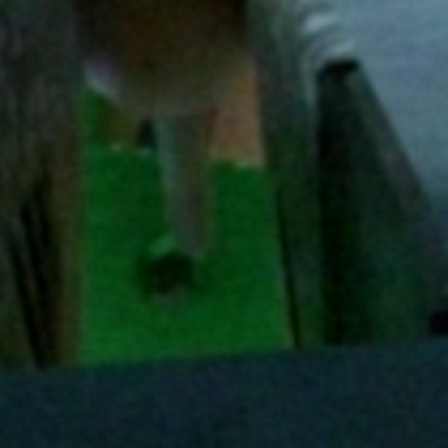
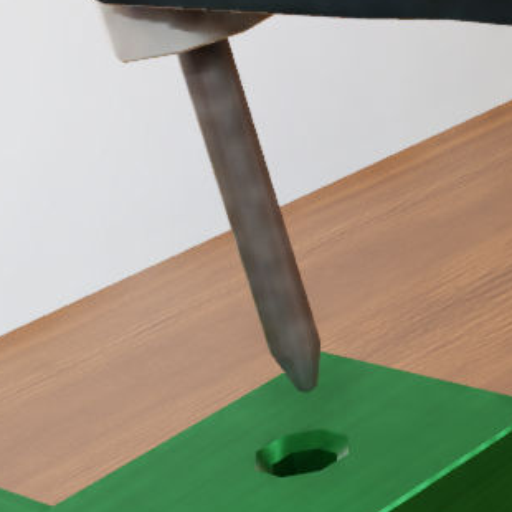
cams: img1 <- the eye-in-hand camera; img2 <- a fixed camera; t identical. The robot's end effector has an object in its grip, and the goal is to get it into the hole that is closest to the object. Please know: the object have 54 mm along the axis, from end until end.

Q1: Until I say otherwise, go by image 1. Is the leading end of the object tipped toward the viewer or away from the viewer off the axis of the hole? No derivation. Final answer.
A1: Toward
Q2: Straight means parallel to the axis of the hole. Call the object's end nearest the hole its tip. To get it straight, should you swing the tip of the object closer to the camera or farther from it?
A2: farther
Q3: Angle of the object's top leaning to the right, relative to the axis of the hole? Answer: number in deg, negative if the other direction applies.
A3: 2
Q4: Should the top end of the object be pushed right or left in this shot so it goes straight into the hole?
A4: Left.
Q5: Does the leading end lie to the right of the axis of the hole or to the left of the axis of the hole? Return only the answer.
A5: Right
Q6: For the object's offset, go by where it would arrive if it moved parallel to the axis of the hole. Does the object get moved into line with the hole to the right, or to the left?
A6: left
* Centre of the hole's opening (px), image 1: (171, 273)
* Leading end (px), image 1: (195, 251)
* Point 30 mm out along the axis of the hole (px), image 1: (138, 131)
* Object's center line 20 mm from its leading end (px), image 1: (180, 136)
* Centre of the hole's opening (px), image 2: (301, 452)
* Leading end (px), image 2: (308, 389)
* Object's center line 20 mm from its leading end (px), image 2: (240, 170)
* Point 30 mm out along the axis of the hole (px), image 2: (228, 120)
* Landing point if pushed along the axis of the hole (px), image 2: (318, 436)
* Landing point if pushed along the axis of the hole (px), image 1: (198, 270)
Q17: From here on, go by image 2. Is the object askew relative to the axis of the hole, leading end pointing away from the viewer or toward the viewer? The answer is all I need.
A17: Toward
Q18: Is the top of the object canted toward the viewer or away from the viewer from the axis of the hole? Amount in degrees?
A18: 5° away
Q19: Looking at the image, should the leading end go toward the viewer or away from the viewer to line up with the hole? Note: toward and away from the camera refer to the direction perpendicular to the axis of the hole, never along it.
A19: Toward
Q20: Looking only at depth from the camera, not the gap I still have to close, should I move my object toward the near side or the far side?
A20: Toward the near side.
